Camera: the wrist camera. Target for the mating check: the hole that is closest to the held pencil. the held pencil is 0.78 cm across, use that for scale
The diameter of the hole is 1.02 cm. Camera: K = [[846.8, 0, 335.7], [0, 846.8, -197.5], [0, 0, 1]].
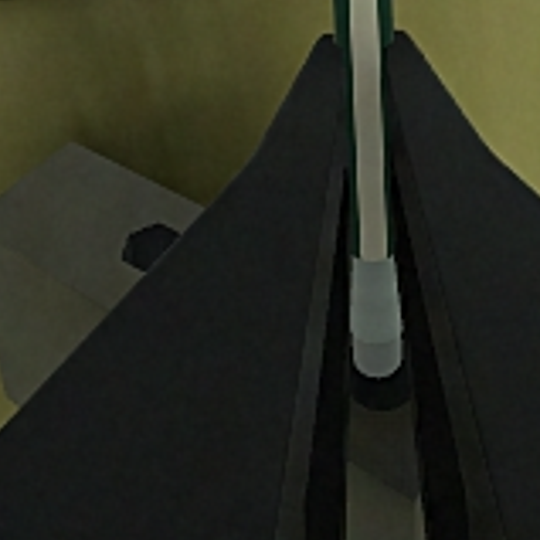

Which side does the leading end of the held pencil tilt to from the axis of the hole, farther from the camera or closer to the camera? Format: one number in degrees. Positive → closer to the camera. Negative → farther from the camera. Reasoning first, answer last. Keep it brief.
Leading end at [377, 360]
30 mm back along its center line: [369, 162]
If it were straight, that would be at [368, 181]
The difference has a component of 19.9 px farther from the camera
At about 5.68 px/mm, that's 19.9 / 5.68 = 3.5 mm
Its tail end leans asin(3.5 / 30) = 7° that way, so its leading end points closer to the camera
=> 7
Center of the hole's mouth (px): [381, 374]
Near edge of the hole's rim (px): [383, 411]
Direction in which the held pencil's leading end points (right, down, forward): [0.04, 0.98, 0.19]
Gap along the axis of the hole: 2.4 mm
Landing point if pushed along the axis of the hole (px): [378, 373]
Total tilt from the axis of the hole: 7°
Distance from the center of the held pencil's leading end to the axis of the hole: 0.4 mm
